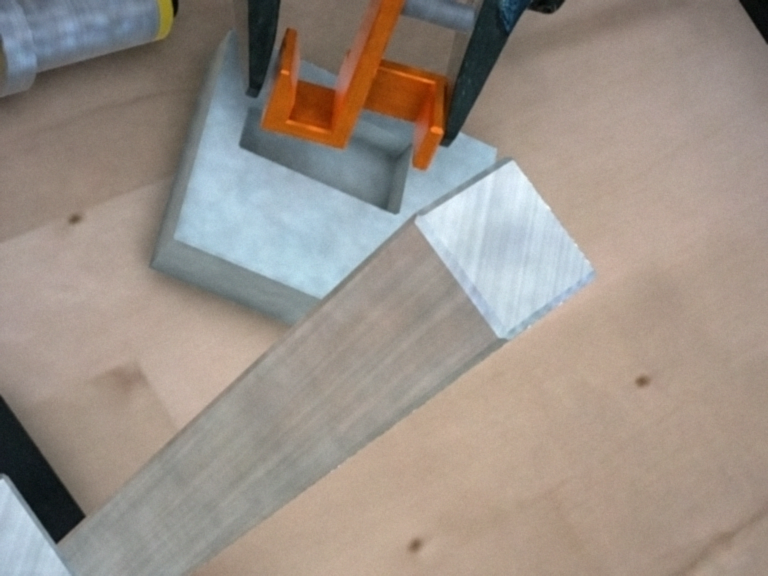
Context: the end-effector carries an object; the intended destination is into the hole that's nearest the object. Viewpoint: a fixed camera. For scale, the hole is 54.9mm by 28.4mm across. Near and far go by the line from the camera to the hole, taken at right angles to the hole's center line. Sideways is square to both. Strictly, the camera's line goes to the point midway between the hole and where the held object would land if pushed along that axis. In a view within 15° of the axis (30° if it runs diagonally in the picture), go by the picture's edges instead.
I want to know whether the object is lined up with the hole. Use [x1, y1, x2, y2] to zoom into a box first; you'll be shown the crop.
[180, 0, 540, 360]
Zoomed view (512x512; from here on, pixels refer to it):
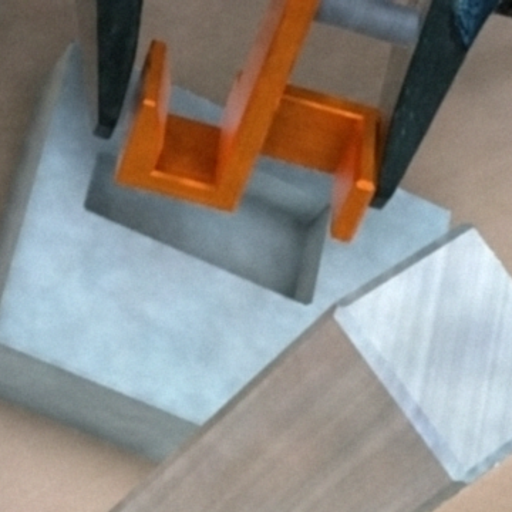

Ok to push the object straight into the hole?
No. Tilt the object's top 15° right and 6° closer to the camera, pivoting on its leading end. Then slide it straight in.

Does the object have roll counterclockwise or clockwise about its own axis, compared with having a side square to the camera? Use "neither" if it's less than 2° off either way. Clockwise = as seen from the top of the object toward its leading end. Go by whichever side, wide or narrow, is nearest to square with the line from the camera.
counterclockwise

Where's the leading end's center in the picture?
[237, 175]

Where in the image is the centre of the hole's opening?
[210, 205]

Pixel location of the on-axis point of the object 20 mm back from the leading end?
[264, 107]

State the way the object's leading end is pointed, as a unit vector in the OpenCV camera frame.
[-0.29, 0.63, 0.72]

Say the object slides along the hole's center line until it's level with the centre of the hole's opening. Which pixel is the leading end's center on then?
[211, 203]

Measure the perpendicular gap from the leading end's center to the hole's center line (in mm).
0.5
